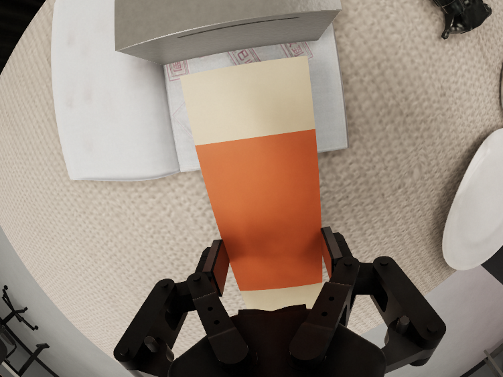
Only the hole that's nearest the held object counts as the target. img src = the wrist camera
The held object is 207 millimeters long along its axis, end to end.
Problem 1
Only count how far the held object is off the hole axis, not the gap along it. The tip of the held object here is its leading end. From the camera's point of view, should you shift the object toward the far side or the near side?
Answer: The far side

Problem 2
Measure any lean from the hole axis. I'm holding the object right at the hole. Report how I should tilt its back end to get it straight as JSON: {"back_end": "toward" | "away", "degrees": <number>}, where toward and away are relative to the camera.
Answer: {"back_end": "toward", "degrees": 10}

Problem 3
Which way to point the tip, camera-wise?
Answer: Away from the camera.

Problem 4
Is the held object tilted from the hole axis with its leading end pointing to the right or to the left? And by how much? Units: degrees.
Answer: 1° left

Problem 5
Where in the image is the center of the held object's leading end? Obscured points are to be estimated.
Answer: [241, 64]

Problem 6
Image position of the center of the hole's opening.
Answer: [236, 25]

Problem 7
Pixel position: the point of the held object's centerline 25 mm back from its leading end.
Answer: [249, 111]

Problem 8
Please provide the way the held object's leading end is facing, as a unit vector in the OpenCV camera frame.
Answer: [-0.14, -0.94, -0.32]

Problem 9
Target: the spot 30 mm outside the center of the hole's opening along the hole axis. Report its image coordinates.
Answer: [243, 78]

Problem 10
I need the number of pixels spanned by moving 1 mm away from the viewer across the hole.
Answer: 0.6

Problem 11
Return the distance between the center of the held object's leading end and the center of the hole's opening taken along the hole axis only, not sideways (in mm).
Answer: 23.4

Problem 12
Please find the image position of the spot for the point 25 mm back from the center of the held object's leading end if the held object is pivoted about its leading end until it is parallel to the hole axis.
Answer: [248, 112]

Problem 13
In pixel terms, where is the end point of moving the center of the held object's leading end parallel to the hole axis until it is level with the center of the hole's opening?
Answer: [236, 22]
